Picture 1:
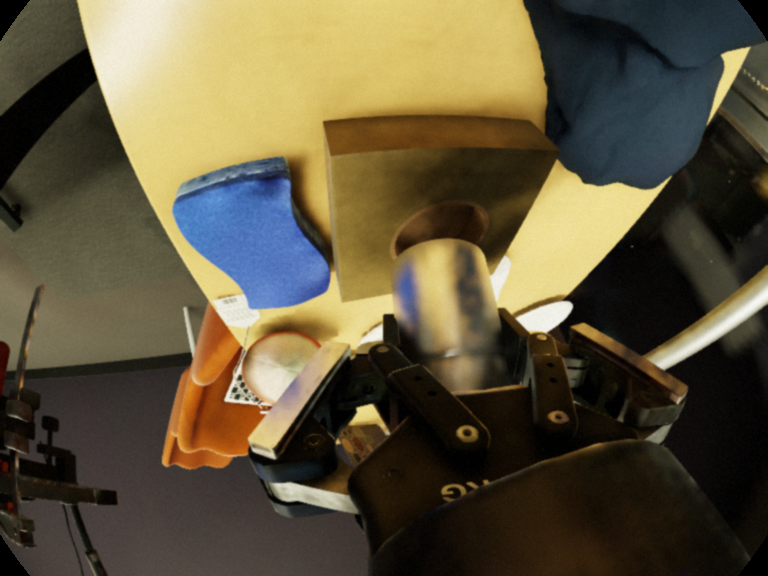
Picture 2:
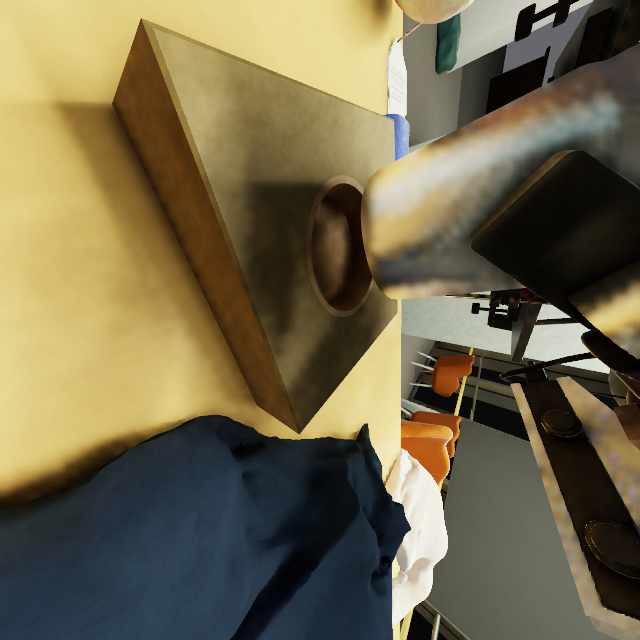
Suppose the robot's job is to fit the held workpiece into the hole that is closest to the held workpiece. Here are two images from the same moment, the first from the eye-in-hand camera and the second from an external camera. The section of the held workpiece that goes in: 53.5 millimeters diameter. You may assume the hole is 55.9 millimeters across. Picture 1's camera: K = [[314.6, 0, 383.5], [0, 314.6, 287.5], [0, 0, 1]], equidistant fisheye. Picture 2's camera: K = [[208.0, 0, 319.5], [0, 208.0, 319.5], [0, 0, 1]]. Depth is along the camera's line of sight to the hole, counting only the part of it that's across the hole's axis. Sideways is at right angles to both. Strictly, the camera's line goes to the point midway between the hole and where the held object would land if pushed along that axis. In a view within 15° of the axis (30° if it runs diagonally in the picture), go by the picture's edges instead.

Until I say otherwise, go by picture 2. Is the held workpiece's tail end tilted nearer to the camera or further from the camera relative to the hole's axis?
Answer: further

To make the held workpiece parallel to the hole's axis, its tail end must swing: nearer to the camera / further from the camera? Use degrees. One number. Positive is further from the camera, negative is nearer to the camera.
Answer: -6

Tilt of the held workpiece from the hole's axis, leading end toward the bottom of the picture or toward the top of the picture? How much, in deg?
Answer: down, 11°

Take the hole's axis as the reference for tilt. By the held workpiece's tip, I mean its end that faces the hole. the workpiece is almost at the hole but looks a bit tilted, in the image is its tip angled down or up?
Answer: its tip is angled down.

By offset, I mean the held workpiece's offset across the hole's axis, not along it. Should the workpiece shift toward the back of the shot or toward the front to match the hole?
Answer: Toward the front

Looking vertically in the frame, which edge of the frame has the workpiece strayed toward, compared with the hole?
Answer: The top edge

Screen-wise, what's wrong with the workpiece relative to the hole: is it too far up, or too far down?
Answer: It's too far up on the screen.
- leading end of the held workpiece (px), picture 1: (436, 259)
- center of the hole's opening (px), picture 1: (441, 238)
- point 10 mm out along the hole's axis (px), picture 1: (447, 252)
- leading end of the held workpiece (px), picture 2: (380, 242)
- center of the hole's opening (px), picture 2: (350, 252)
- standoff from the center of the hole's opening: 12.2 mm
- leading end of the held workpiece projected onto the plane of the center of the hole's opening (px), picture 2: (357, 244)
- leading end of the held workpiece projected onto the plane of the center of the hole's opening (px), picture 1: (429, 242)

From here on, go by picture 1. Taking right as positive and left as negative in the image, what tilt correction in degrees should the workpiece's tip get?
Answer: -12°

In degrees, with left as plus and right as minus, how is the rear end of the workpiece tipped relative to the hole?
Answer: +12°
